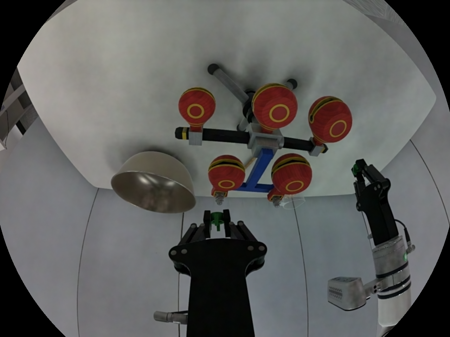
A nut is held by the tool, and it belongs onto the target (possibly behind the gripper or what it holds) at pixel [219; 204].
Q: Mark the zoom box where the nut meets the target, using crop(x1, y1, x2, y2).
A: crop(190, 170, 290, 270)
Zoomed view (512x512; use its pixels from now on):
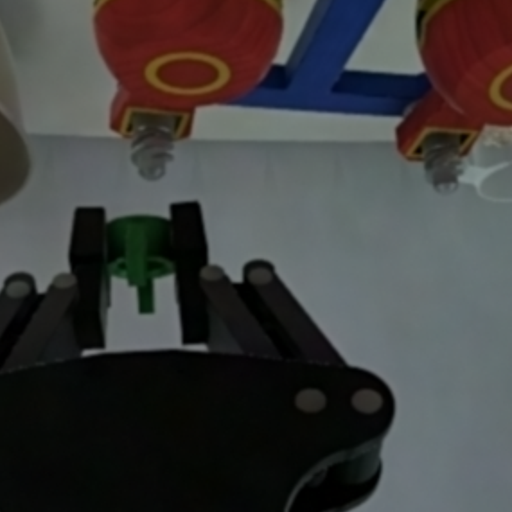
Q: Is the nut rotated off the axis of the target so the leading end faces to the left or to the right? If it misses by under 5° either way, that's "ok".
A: ok
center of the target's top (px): (151, 177)
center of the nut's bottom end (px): (140, 226)
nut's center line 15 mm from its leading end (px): (141, 285)
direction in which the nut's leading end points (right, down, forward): [-0.04, -0.80, 0.60]
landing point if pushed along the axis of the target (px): (140, 177)
